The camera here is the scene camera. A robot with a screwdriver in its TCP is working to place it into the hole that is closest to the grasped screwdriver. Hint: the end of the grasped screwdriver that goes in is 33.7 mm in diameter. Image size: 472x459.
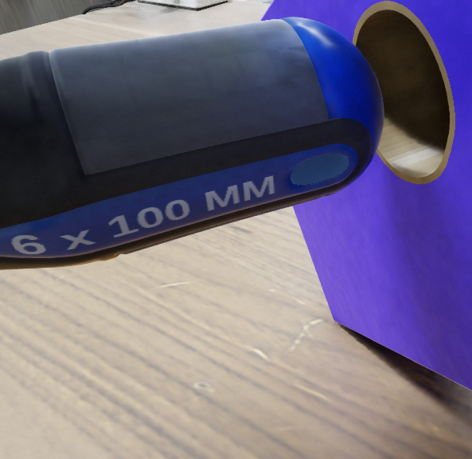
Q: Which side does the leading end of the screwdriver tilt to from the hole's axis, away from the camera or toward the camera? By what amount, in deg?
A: 2° toward

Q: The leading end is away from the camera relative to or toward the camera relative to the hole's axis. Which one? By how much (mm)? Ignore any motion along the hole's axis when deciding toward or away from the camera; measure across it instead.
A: 0.5 mm toward
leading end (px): [368, 97]
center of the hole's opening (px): [396, 98]
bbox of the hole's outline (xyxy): [354, 9, 449, 177]
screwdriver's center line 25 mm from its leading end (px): [250, 123]
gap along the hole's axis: 6.6 mm
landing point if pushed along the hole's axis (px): [395, 89]
